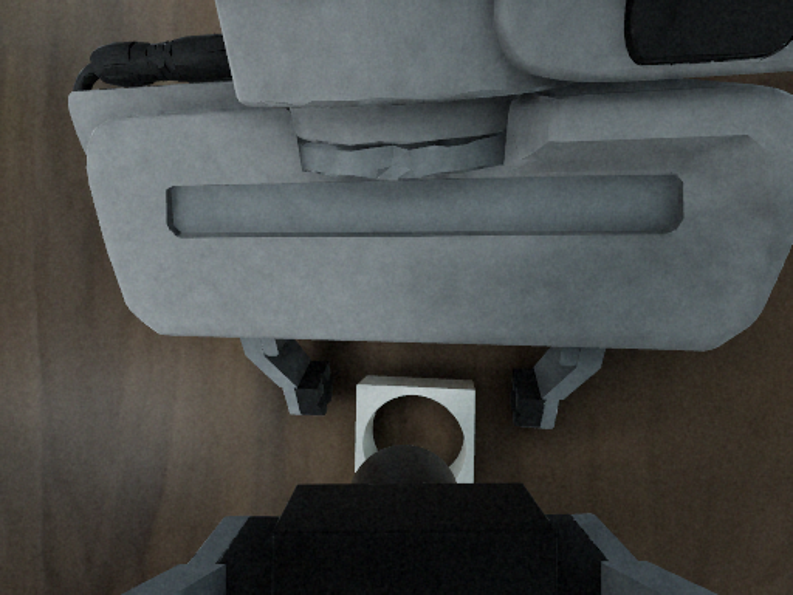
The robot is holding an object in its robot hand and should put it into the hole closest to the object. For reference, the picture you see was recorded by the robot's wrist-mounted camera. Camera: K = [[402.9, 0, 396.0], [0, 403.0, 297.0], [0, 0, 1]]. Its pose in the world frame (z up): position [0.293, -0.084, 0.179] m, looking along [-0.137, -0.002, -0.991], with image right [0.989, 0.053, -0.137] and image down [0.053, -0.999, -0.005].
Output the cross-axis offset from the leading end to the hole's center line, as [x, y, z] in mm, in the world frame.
[-0.1, 6.1, 0.0]
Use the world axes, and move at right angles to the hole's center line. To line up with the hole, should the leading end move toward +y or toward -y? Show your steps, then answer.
Move to the right ≈ -1.3 mm, along [0.98, -0.19, 0.00]
Move further from the camera ≈ -6.0 mm, along [-0.19, -0.98, 0.00]
y: -1.3 × -0.19 + -6.0 × -0.98 = 6.1 mm
=> +y
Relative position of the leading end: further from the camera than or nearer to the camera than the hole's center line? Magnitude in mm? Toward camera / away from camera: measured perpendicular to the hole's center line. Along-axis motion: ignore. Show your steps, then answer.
Leading end at (403, 499), hole at (413, 446)
Gap along the axis ≈ 30.5 mm
Pushed straight in, it lands at (413, 461)
Its miss has a component of 14.8 px further from the camera
Scale that way ≈ 2.49 px/mm
Offset = 14.8 / 2.49 = 5.9 mm
=> Further, 5.9 mm
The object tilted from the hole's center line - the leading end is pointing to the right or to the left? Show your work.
Leading end at (403, 499)
30 mm back along its center line: (407, 560)
If it were straight, that would be at (389, 559)
The difference has a component of 17.3 px to the right
At about 4.09 px/mm, that's 17.3 / 4.09 = 4.2 mm
Its rear end leans asin(4.2 / 30) = 8° that way, so its leading end points to the left
=> Left
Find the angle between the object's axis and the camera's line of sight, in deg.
27 degrees
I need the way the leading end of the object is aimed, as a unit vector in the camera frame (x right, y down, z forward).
[-0.01, 0.00, 1.00]
